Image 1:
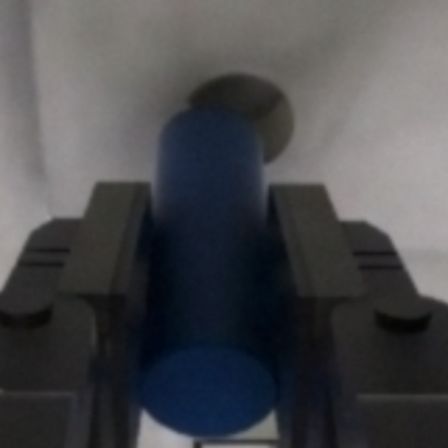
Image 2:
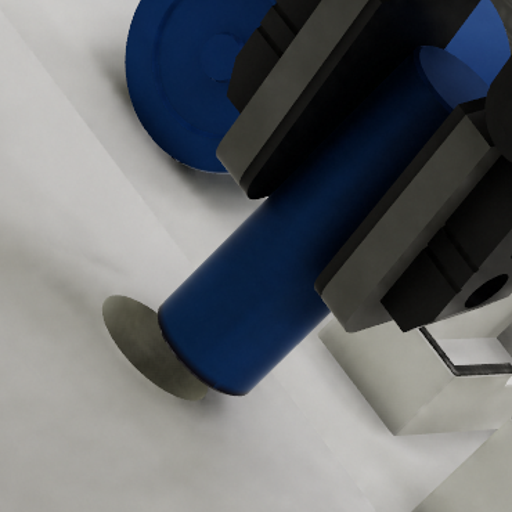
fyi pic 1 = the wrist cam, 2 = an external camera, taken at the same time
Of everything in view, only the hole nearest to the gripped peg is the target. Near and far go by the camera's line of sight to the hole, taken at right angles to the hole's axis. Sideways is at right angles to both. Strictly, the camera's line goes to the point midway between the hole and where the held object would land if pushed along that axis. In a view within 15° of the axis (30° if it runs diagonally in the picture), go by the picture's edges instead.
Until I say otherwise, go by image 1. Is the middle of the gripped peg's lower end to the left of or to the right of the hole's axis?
left
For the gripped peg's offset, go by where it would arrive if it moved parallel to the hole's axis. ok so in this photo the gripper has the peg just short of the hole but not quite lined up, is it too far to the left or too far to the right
too far to the left
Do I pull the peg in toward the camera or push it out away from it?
Pull it in toward the camera, 1.5 mm.
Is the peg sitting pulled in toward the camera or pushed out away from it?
Pushed out away from the camera, 1.5 mm.
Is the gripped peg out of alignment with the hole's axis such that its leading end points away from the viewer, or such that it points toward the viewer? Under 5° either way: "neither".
neither
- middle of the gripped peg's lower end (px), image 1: (209, 149)
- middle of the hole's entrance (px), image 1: (236, 124)
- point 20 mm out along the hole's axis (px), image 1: (241, 205)
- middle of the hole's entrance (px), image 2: (155, 347)
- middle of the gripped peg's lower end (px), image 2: (202, 350)
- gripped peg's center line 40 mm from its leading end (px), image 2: (415, 140)
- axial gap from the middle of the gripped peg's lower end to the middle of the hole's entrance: 4.1 mm
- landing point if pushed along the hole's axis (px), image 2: (181, 372)
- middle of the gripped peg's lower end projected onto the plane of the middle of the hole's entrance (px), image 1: (209, 134)
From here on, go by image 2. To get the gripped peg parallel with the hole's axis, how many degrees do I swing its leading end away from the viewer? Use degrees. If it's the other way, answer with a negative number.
-1
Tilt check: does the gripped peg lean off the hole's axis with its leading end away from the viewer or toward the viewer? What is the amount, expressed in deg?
away, 1°
